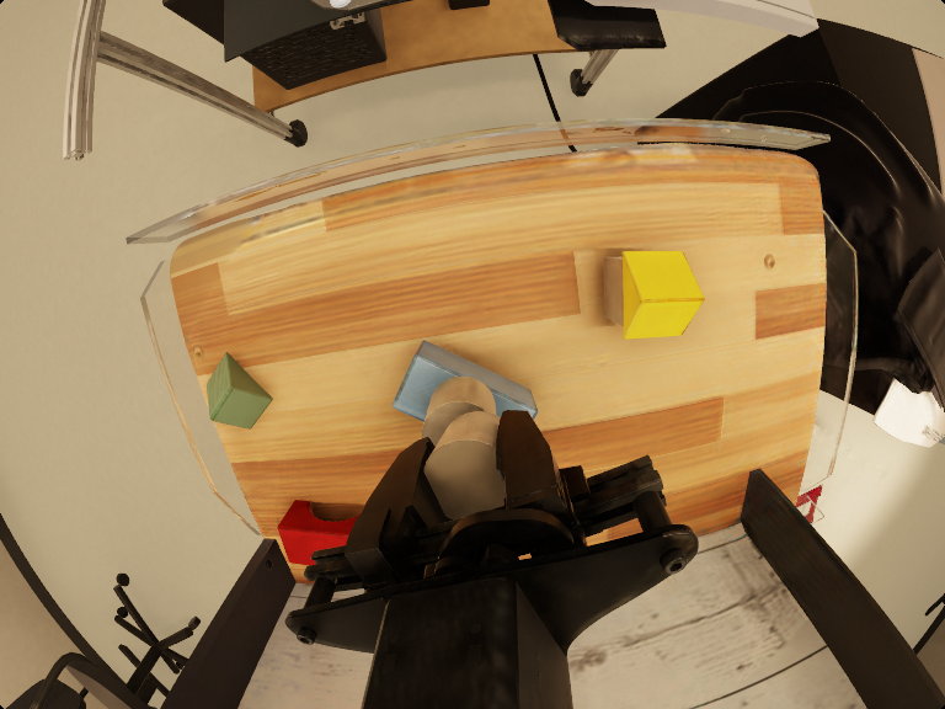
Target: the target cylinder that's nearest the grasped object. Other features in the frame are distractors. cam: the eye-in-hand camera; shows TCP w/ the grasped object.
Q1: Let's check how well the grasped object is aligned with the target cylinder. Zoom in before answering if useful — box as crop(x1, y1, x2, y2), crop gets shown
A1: crop(390, 350, 580, 540)
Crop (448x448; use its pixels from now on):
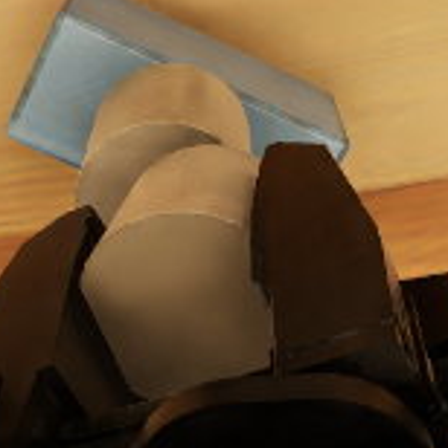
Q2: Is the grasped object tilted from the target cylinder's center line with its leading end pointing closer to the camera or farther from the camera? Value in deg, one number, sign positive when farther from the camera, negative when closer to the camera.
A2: +7
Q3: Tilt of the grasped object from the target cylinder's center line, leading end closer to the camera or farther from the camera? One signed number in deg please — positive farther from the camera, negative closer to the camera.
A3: +7
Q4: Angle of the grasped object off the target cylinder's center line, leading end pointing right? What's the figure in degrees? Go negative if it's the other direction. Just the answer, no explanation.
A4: +7
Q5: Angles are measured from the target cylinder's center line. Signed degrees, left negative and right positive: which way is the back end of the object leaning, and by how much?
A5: -7°
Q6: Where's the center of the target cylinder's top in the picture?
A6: (164, 205)
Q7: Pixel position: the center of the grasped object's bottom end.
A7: (214, 232)
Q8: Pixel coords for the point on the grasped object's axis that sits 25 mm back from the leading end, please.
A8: (191, 301)
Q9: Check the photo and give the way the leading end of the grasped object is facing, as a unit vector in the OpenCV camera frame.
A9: [0.14, -0.14, 0.98]
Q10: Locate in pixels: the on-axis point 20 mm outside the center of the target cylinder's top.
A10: (158, 270)
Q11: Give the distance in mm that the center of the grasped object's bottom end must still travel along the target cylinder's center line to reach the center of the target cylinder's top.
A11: 5.6 mm
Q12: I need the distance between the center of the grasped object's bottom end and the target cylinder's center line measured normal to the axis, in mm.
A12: 8.0 mm
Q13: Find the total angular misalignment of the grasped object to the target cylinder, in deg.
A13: 10 degrees
